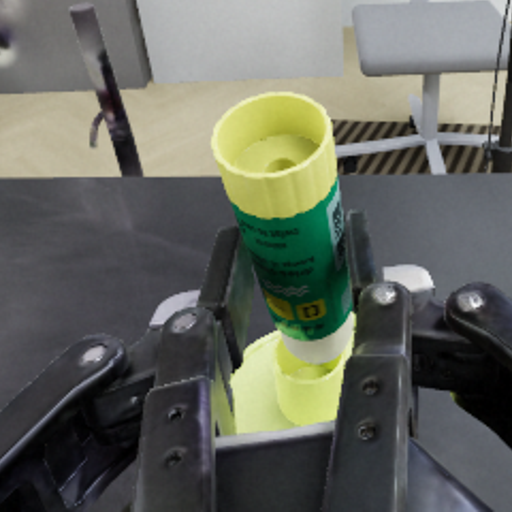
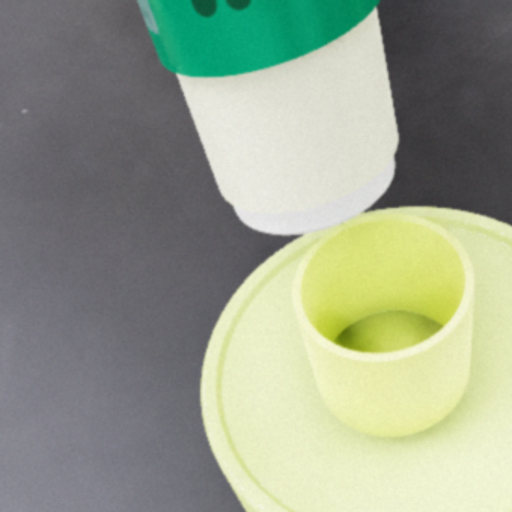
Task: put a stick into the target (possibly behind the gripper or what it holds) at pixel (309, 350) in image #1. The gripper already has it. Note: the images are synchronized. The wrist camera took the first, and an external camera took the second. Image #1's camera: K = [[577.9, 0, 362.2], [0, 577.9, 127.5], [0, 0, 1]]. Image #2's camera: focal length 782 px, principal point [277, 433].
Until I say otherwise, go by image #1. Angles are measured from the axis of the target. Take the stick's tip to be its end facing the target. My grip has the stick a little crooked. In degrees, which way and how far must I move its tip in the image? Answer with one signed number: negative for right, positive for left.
4°
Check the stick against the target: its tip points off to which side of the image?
Right
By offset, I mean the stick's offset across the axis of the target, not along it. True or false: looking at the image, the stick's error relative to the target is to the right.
True
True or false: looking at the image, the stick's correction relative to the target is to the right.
False
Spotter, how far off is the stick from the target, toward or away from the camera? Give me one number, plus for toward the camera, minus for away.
+8.4 mm
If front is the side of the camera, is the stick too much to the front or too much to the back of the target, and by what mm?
Too much to the front, 8.4 mm.
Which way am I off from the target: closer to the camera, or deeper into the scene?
Closer to the camera.
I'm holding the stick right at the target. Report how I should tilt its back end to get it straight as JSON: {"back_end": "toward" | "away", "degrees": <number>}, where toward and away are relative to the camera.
{"back_end": "away", "degrees": 14}
